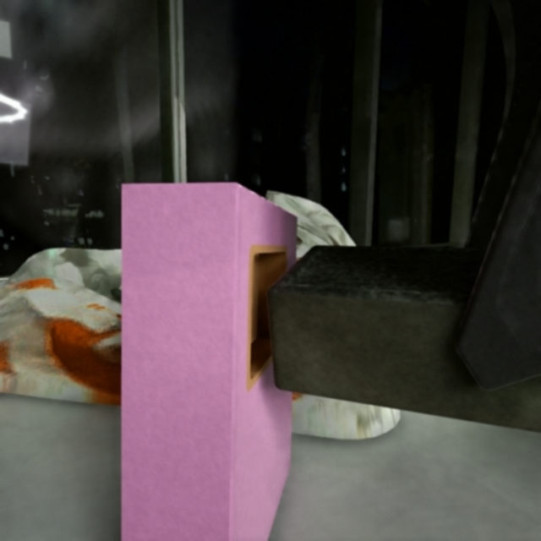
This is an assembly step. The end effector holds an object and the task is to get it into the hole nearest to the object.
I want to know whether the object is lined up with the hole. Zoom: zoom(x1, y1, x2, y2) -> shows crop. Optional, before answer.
zoom(231, 160, 541, 470)
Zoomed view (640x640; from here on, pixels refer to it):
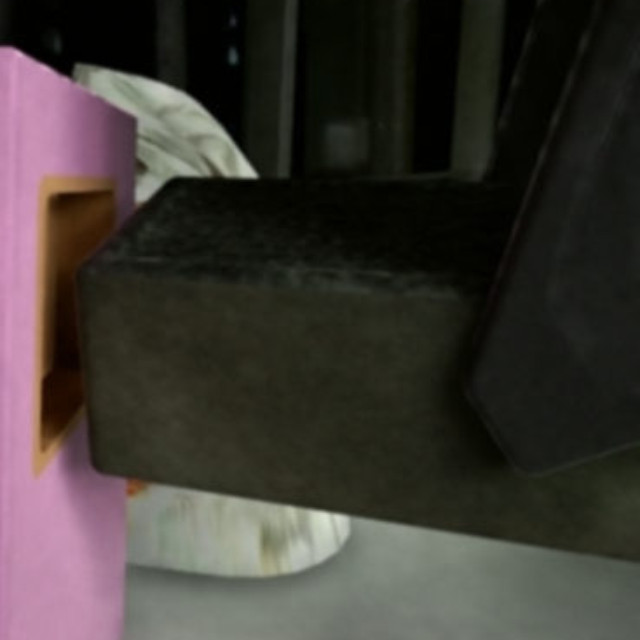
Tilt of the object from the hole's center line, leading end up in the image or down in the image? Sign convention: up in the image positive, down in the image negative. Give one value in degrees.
+1
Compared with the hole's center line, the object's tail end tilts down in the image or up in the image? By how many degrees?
down, 1°
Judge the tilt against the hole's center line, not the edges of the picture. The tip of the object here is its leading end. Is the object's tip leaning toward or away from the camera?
It's leaning away from the camera.
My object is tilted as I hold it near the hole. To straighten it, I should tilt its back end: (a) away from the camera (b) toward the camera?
a
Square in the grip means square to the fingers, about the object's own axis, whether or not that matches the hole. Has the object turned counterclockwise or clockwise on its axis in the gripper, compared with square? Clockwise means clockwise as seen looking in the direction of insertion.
counterclockwise
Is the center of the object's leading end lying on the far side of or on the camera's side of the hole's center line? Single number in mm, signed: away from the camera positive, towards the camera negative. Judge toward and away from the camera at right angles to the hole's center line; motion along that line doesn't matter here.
+0.1
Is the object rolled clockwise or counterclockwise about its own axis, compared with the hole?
counterclockwise
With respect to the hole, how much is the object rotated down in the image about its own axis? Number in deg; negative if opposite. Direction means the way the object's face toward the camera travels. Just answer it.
+15
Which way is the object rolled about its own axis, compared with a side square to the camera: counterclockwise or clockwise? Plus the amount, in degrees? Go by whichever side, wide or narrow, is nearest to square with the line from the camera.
counterclockwise, 25°
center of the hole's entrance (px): (83, 300)
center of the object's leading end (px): (131, 307)
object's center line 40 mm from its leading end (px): (400, 329)
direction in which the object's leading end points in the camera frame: [-0.93, -0.04, 0.37]
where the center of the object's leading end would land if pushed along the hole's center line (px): (83, 304)
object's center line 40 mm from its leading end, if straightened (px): (396, 322)
